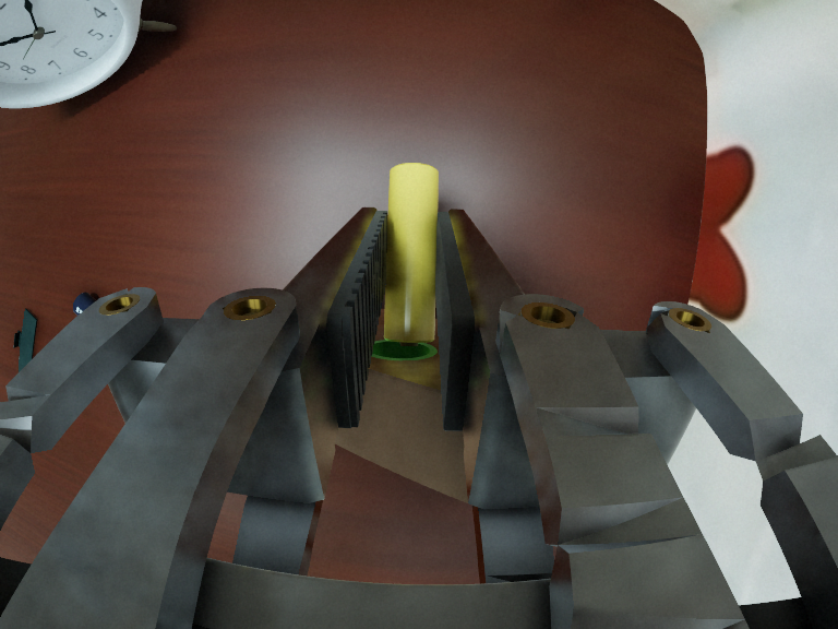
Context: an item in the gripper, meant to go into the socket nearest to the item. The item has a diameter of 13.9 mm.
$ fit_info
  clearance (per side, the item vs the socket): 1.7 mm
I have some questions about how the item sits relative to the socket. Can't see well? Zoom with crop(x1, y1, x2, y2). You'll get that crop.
crop(250, 140, 520, 410)
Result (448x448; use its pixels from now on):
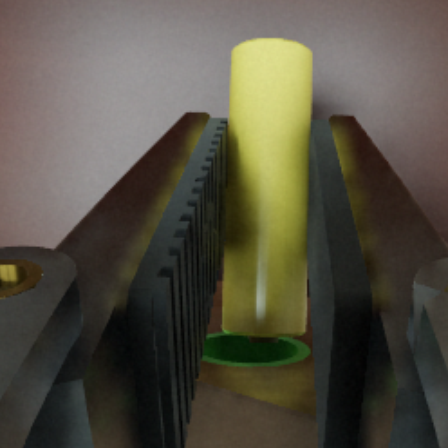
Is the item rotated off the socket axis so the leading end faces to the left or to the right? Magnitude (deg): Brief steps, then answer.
Leading end at (263, 342)
50 mm back along its center line: (272, 49)
If it were straight, that would be at (276, 36)
The difference has a component of 3.0 px to the left
At about 6.02 px/mm, that's 3.0 / 6.02 = 0.5 mm
Its tail end leans asin(0.5 / 50) = 1° that way, so its leading end points to the right
=> Right, 1°
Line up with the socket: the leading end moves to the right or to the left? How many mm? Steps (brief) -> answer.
Leading end at (263, 342), socket at (247, 347)
Gap along the axis ≈ 1.7 mm
Pushed straight in, it lands at (263, 351)
Its miss has a component of 16.0 px to the right
Scale that way ≈ 5.92 px/mm
Offset = 16.0 / 5.92 = 2.7 mm
=> Left, 2.7 mm
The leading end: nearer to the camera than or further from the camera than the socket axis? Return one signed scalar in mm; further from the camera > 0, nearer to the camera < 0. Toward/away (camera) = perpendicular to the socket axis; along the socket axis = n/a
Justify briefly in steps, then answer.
Leading end at (263, 342), socket at (247, 347)
Gap along the axis ≈ 1.7 mm
Pushed straight in, it lands at (263, 351)
Its miss has a component of 3.5 px nearer to the camera
Scale that way ≈ 1.67 px/mm
Offset = 3.5 / 1.67 = 2.1 mm
=> -2.1
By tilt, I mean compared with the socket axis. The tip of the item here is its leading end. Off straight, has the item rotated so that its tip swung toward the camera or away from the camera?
Toward the camera
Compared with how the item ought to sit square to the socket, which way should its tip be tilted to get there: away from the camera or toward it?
Away from the camera
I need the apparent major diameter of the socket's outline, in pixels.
102 px
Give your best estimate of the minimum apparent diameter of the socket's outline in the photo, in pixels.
29 px
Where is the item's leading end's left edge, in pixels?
(224, 340)
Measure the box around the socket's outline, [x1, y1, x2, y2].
[196, 334, 298, 363]
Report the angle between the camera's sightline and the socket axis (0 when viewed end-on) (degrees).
74°
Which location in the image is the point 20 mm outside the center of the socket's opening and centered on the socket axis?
(251, 230)
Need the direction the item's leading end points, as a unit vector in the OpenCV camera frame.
[-0.03, 1.00, 0.01]
